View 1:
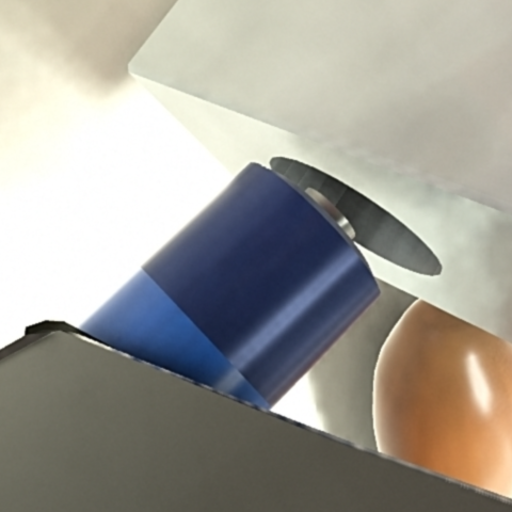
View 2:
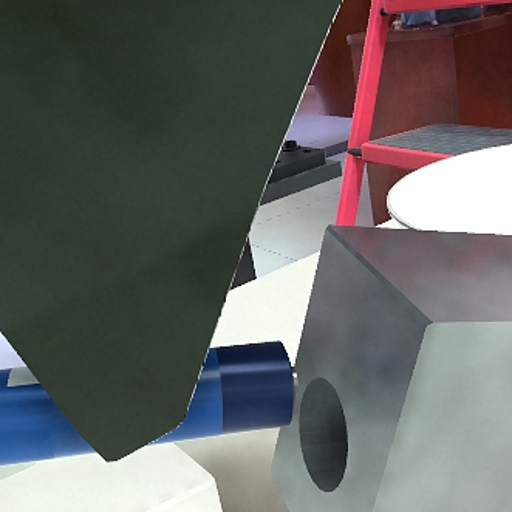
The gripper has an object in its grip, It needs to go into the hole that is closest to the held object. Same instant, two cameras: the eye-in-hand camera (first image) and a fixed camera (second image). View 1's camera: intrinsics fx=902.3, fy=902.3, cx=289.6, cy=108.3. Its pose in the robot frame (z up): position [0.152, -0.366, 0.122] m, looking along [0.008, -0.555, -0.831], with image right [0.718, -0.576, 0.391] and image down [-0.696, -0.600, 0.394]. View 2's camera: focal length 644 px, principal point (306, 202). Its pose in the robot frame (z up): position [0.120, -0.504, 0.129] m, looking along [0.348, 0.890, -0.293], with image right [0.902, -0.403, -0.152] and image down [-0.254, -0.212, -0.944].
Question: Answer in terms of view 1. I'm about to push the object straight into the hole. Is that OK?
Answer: No. Swing the object's tail end 12 degrees right, pivoting on its leading end. Move the object 1.8 mm right and 9.2 mm away from the camera. Then push it straight in.
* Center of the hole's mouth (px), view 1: (353, 217)
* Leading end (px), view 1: (331, 212)
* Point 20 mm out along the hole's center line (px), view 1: (222, 418)
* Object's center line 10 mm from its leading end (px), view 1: (237, 304)
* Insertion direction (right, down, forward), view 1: [0.55, -0.79, 0.27]
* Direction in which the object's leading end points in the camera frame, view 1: [0.71, -0.66, 0.24]
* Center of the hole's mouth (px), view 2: (321, 433)
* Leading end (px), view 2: (294, 381)
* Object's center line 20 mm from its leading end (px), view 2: (175, 395)
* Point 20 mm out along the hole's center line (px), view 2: (203, 445)
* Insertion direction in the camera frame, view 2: [0.90, 0.06, 0.42]
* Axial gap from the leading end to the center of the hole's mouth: 2.7 mm
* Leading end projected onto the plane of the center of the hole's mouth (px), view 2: (308, 380)
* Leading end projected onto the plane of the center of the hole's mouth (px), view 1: (349, 184)
